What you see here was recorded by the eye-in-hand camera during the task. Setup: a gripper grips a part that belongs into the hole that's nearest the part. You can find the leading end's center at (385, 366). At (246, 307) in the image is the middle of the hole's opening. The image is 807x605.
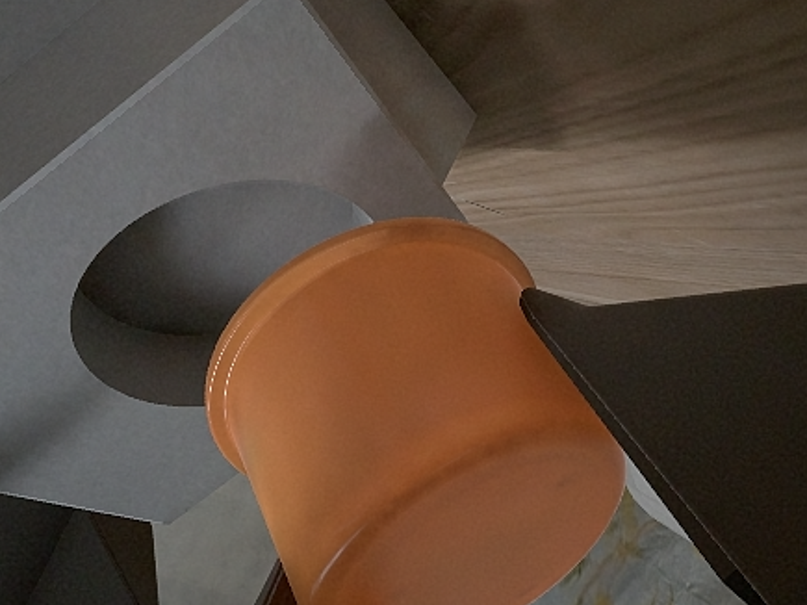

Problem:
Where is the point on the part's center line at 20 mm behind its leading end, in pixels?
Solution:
(429, 451)
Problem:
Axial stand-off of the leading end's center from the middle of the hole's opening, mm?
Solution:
31.4 mm
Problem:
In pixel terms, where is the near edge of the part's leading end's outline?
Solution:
(342, 231)
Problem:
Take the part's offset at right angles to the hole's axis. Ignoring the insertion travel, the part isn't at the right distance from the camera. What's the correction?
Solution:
Move it farther from the camera.
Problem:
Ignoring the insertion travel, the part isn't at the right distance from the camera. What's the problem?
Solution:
It's too close to the camera.
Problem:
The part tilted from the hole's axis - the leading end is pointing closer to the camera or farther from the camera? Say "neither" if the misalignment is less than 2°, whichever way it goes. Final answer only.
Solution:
farther
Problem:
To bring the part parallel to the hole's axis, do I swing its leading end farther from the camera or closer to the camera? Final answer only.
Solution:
closer
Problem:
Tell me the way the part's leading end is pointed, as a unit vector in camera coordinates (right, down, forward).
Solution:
[-0.39, -0.53, 0.75]
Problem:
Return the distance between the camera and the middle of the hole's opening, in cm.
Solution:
13.7 cm
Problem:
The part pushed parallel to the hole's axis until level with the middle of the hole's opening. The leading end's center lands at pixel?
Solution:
(329, 255)
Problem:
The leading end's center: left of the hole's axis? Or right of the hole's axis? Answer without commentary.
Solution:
right
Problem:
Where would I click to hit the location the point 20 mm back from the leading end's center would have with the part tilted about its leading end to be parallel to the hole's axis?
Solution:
(433, 461)
